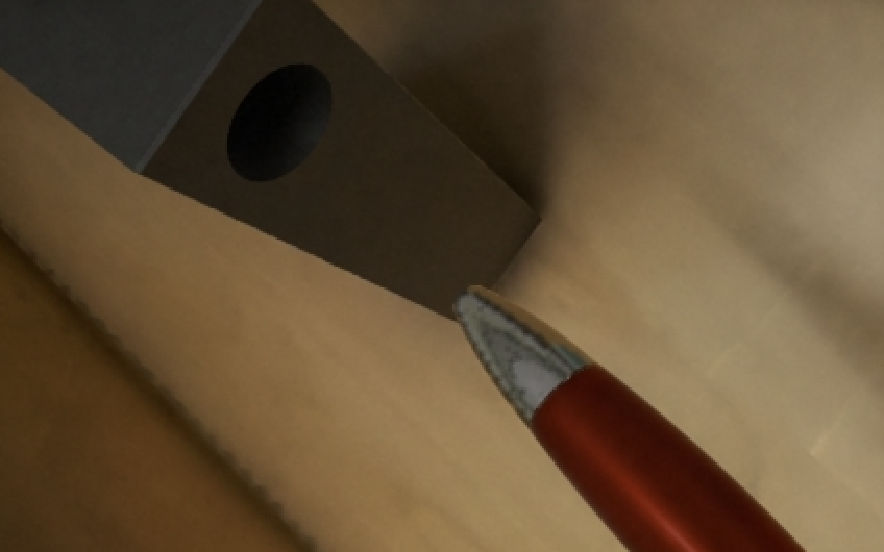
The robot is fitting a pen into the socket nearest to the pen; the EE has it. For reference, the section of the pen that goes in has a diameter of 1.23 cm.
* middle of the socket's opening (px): [281, 124]
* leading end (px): [465, 296]
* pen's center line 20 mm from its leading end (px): [597, 432]
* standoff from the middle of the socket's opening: 32.9 mm
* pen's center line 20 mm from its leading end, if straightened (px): [615, 411]
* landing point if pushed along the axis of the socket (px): [228, 114]
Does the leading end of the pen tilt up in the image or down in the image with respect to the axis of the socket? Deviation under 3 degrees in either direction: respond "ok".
up
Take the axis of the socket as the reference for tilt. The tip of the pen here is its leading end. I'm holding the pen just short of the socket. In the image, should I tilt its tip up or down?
Down
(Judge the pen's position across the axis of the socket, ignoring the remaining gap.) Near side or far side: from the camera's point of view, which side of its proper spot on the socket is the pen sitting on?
Near side
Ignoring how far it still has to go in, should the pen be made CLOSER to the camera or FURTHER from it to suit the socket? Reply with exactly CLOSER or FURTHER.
FURTHER
